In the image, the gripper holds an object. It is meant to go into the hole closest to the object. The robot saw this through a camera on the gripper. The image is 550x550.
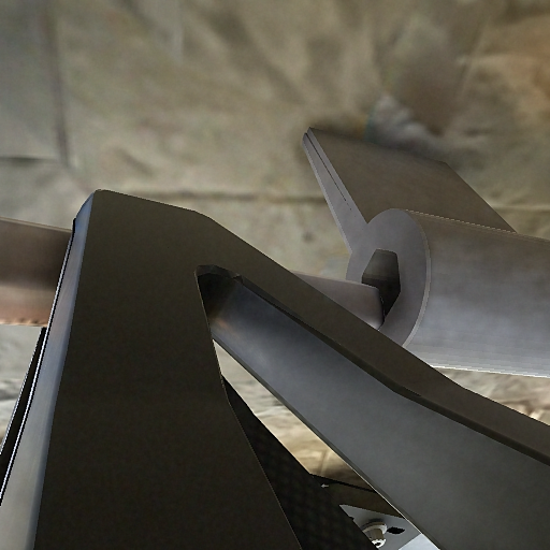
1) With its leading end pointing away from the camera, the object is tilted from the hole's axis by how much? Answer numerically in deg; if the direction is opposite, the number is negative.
23

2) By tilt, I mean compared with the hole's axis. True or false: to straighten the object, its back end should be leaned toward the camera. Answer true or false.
false

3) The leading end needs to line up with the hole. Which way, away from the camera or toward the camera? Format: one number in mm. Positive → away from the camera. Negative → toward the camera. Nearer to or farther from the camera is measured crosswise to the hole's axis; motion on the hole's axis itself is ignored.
2.0

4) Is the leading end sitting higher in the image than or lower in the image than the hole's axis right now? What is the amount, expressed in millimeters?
lower, 5.4 mm

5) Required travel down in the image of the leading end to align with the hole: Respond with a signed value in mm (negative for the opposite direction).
-5.4

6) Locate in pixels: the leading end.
(362, 312)

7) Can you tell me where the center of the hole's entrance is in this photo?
(379, 283)

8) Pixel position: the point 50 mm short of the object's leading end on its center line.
(70, 277)

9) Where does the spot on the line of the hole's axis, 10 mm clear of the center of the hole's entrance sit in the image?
(328, 276)

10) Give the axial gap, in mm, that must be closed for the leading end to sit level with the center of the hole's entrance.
3.8 mm

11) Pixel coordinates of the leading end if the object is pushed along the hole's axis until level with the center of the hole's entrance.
(381, 315)

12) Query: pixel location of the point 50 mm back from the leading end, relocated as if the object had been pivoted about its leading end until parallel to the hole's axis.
(45, 272)
